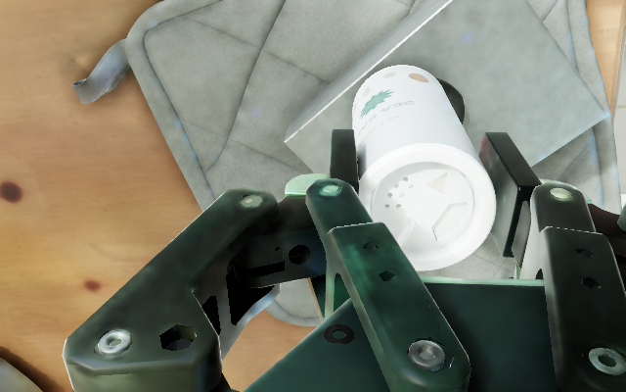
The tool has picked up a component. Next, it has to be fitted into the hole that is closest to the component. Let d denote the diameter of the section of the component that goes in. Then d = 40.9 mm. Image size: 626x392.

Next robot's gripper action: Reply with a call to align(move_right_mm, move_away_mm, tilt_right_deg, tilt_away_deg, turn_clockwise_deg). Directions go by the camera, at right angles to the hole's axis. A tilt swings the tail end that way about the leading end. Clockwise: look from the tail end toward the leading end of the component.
align(6.6, 9.8, -1, 1, 0)
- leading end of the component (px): (399, 111)
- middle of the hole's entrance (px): (418, 125)
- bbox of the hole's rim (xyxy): [367, 75, 469, 170]
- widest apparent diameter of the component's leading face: 96 px
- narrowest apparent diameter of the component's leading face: 88 px
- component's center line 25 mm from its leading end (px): (404, 132)
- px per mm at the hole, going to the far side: 2.1
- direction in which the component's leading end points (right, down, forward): [0.07, -0.47, 0.88]
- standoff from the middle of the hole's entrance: 3 mm
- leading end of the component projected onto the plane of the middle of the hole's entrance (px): (399, 108)
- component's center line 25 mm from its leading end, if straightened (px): (403, 133)
